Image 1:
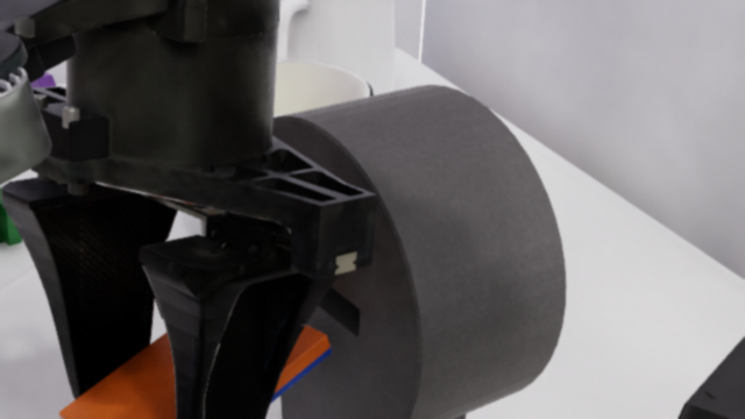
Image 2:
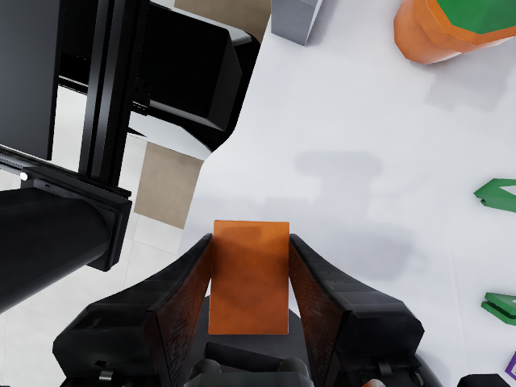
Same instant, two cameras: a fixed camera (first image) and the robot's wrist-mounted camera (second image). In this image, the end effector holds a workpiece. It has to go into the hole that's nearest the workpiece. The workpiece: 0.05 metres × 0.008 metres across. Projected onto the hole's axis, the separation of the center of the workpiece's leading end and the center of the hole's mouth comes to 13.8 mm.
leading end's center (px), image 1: (278, 318)
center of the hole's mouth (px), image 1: (312, 287)
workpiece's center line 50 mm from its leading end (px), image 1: (159, 411)
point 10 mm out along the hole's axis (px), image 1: (287, 295)
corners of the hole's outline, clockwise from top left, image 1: (270, 240), (360, 309), (358, 338), (270, 266)
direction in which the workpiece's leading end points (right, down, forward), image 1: [0.68, -0.52, 0.52]
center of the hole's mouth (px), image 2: (245, 359)
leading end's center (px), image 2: (248, 330)
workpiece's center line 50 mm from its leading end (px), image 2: (251, 250)
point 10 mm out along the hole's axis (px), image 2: (248, 347)
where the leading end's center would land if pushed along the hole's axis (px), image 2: (245, 347)
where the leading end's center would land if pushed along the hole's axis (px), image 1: (314, 306)

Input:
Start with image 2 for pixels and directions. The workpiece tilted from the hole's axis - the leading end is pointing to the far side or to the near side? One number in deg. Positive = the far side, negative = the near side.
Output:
-15

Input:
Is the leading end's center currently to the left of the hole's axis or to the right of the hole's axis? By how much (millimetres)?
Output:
left, 1.8 mm

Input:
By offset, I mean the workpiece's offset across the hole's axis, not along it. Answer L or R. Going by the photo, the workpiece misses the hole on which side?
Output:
L

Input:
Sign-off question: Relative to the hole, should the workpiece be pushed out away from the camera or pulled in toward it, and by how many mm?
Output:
In toward the camera, 6.7 mm

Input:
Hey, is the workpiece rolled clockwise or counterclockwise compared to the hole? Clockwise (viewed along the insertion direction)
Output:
counterclockwise

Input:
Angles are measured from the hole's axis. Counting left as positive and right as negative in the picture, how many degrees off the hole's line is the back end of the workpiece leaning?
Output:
11°
